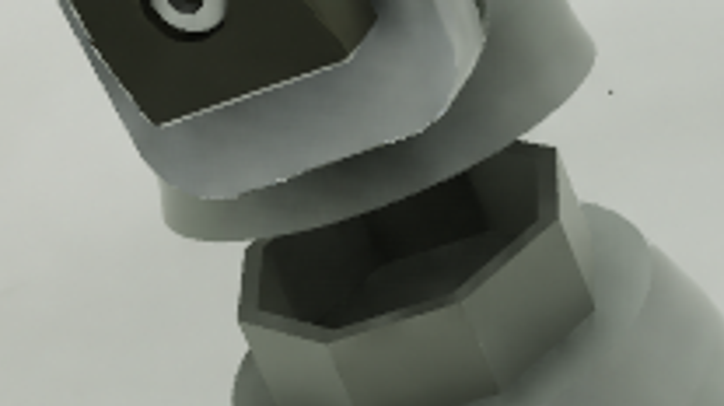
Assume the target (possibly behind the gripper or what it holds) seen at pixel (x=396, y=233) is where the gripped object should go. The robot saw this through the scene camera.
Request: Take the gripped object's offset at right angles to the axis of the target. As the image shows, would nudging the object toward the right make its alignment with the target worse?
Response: Yes

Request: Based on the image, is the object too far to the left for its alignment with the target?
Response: No

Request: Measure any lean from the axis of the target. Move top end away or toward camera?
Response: toward
